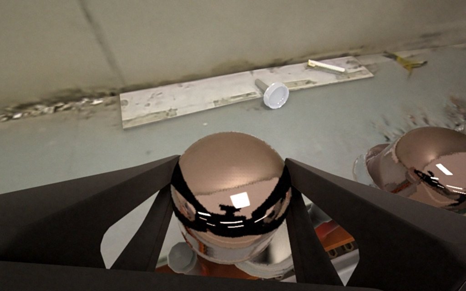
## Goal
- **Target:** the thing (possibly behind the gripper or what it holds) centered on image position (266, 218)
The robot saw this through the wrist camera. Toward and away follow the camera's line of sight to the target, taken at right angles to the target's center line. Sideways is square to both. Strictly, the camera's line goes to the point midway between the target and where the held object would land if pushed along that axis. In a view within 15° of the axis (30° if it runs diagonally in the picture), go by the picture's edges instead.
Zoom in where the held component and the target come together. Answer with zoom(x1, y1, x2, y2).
zoom(140, 41, 390, 291)
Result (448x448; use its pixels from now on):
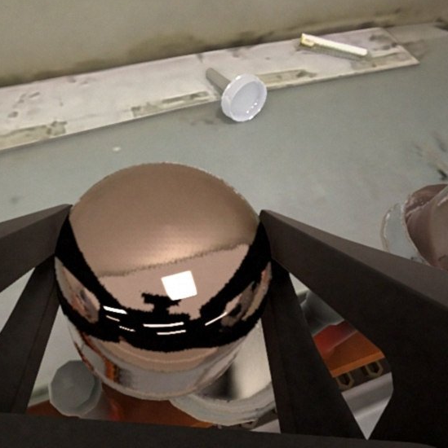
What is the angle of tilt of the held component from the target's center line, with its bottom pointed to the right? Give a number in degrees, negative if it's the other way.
-0.3
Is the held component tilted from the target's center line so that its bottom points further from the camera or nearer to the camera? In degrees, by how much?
1.2° nearer
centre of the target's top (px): (226, 318)
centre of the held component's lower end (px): (158, 297)
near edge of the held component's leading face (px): (121, 392)
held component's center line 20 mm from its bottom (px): (162, 270)
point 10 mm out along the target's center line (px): (233, 308)
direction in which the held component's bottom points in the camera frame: [-0.06, 0.61, 0.79]
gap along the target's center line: 4 mm
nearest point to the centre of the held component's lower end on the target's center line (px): (229, 314)
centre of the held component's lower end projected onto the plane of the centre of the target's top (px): (158, 302)
